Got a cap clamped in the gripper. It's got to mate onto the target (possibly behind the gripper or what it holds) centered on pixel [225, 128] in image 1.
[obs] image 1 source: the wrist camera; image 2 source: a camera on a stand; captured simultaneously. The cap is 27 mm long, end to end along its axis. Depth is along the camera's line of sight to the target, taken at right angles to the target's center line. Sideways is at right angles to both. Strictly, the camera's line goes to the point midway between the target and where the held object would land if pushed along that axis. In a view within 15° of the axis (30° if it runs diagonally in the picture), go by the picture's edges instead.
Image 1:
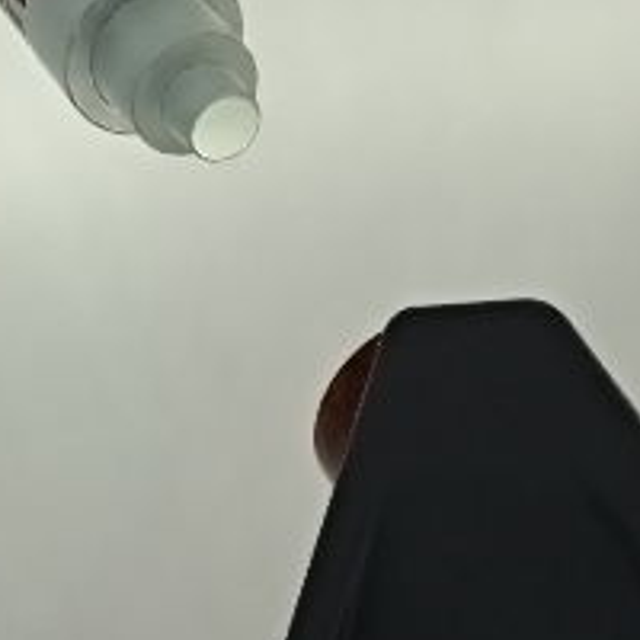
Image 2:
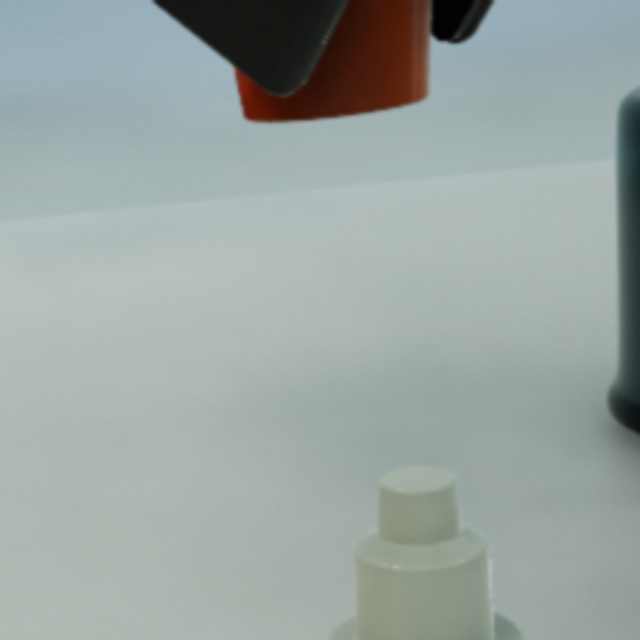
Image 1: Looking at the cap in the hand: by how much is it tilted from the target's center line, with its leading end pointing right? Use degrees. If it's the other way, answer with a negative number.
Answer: 1
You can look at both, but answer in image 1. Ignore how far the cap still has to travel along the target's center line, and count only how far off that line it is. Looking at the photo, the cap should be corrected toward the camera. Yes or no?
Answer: Yes
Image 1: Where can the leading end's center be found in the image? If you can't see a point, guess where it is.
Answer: [405, 404]
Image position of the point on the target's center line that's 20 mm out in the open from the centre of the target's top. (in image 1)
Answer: [339, 252]
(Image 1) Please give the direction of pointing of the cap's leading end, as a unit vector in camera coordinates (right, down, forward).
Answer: [-0.49, -0.40, 0.77]
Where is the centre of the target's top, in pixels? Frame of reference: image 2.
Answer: [417, 476]
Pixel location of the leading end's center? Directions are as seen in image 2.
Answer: [335, 108]
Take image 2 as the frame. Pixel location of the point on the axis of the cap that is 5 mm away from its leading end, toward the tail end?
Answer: [330, 47]
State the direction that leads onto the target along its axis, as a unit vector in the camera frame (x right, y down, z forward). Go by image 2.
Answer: [0.14, 0.95, 0.29]
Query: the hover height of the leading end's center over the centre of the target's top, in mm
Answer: 32
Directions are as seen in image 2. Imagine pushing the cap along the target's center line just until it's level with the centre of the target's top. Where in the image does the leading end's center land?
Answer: [360, 477]
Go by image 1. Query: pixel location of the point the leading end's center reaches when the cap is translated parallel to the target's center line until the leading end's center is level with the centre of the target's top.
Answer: [211, 181]
